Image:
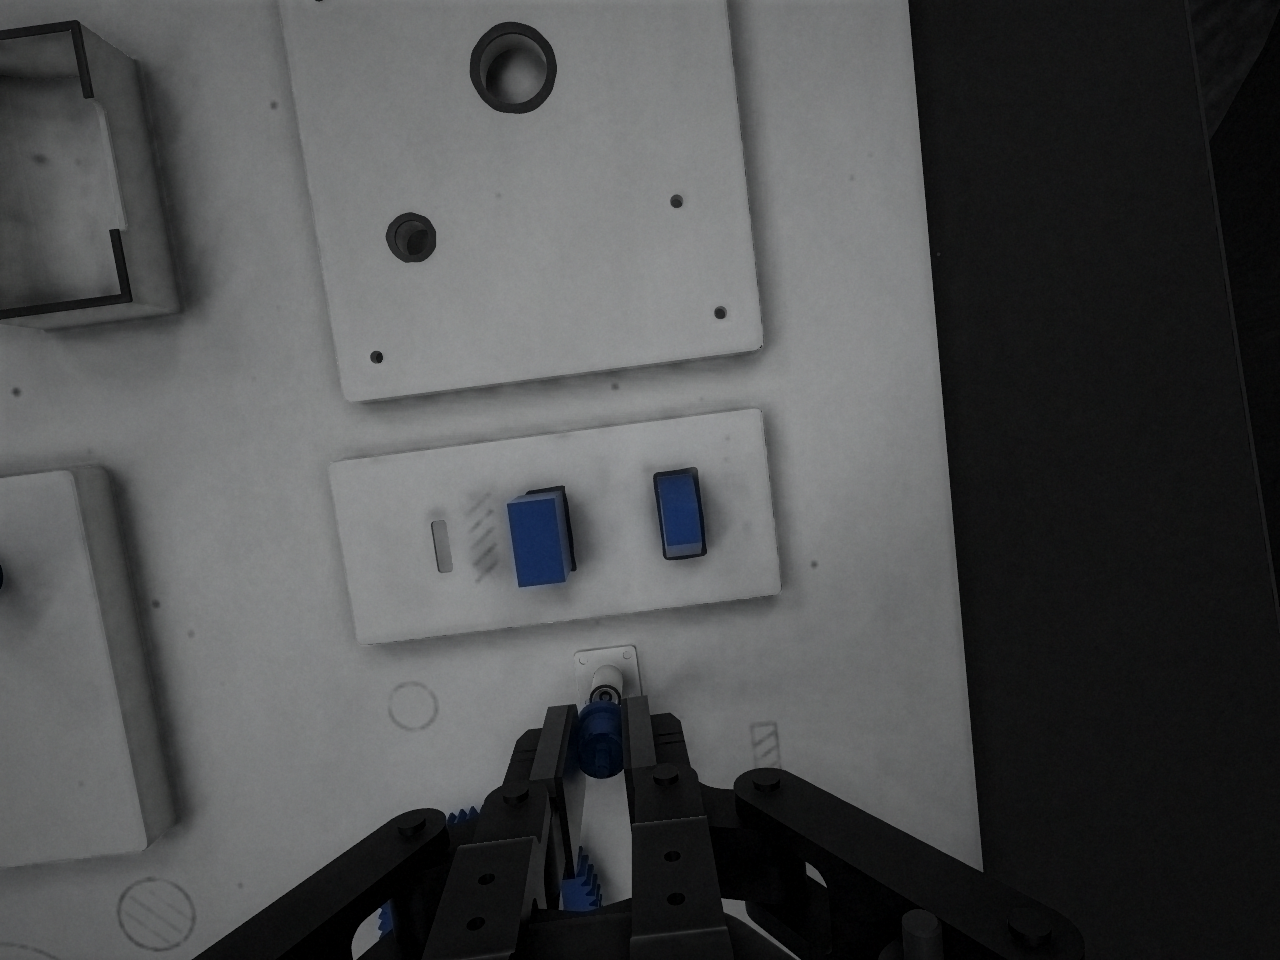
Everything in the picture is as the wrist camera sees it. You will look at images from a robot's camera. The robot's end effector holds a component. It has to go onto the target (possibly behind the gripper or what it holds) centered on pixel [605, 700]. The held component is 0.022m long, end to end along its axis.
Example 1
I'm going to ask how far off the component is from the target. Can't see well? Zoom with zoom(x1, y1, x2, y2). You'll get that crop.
zoom(520, 660, 650, 790)
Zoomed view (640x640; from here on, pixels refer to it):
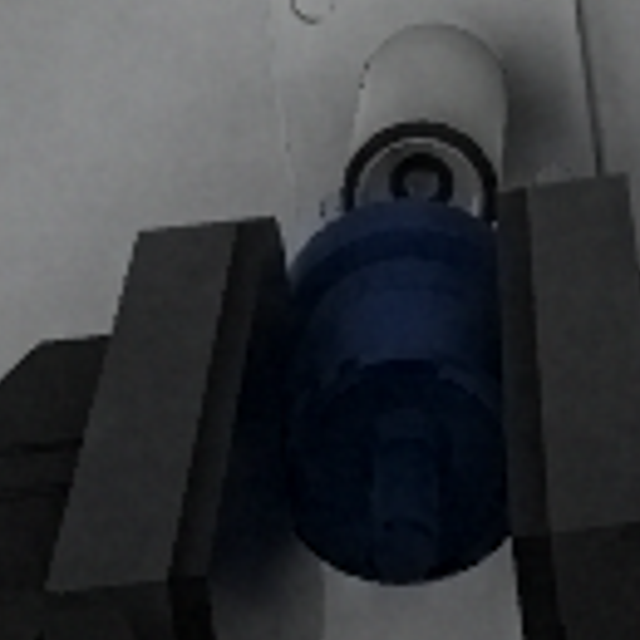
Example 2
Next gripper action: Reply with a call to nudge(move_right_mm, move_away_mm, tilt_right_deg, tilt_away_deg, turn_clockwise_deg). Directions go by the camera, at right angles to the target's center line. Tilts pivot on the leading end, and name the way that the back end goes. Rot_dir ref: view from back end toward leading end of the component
nudge(-0.1, -4.5, -3, -5, 0)
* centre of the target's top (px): (419, 200)
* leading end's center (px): (407, 315)
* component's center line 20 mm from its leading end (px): (403, 535)
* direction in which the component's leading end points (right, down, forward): [-0.04, -0.18, 0.98]
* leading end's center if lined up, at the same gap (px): (415, 233)
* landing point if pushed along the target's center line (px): (411, 281)
